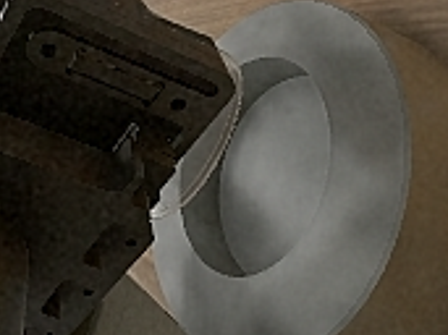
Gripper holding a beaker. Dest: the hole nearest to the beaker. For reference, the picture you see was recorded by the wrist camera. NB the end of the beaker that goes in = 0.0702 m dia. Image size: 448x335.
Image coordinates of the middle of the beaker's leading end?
[191, 136]
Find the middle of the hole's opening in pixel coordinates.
[241, 158]
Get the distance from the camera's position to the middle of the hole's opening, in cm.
18.8 cm
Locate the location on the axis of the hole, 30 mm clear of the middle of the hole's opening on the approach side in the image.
[167, 129]
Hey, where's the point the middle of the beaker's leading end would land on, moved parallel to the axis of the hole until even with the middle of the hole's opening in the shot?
[207, 142]
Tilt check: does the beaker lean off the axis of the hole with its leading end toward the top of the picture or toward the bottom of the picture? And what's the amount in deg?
Down, 8 degrees
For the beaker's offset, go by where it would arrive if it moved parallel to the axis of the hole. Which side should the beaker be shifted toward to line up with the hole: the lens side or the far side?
the lens side
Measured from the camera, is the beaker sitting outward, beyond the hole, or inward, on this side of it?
Outward
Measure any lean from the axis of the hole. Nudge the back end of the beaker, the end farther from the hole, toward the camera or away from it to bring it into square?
Toward the camera
